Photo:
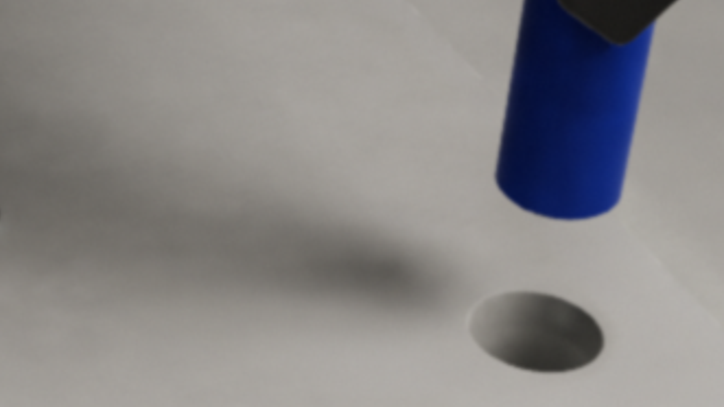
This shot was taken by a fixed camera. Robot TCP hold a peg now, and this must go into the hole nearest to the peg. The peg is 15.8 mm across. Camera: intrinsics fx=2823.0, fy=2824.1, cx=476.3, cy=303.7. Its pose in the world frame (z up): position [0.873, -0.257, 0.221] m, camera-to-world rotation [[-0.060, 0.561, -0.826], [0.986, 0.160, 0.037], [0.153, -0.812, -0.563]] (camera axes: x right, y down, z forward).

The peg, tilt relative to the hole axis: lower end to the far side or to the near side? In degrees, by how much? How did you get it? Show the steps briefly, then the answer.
If it were straight, the peg would be seen about 58° from end-on
It's seen about 57° from end-on
Its top leans 58 - 57 = 1° to the near side, so its lower end points to the far side
Final answer: far side, 1°
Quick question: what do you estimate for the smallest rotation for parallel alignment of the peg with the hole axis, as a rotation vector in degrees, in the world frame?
[-1, -1, 0]
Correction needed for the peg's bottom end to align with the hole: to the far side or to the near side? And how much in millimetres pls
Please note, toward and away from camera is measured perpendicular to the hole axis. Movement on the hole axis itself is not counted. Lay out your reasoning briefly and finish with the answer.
Lower end at [557, 186], hole at [535, 330]
Gap along the axis ≈ 18.2 mm
Pushed straight in, it lands at [533, 306]
Its miss has a component of 23.3 px to the far side
Scale that way ≈ 4.47 px/mm
Offset = 23.3 / 4.47 = 5.2 mm
Final answer: near side, 5.2 mm
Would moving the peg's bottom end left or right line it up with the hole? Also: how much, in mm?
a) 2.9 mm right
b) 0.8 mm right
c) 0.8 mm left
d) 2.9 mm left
b
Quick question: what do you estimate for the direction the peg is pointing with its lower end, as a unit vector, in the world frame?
[-0.02, 0.02, -1.00]
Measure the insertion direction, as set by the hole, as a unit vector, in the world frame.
[0.00, 0.00, -1.00]
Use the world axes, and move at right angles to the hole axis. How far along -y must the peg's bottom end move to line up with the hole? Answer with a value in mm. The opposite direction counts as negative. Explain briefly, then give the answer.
Move right ≈ 0.8 mm, along [0.07, 1.00, 0.00]
Move to the far side ≈ -5.2 mm, along [-1.00, 0.07, 0.00]
y: 0.8 × 1.0 + -5.2 × 0.07 = 0.4 mm
Final answer: -0.4
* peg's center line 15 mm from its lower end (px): [576, 82]
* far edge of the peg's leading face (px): [564, 152]
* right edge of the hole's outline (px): [602, 343]
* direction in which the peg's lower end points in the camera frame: [-0.13, 0.81, 0.58]
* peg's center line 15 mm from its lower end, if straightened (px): [578, 82]
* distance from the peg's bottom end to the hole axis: 5.3 mm
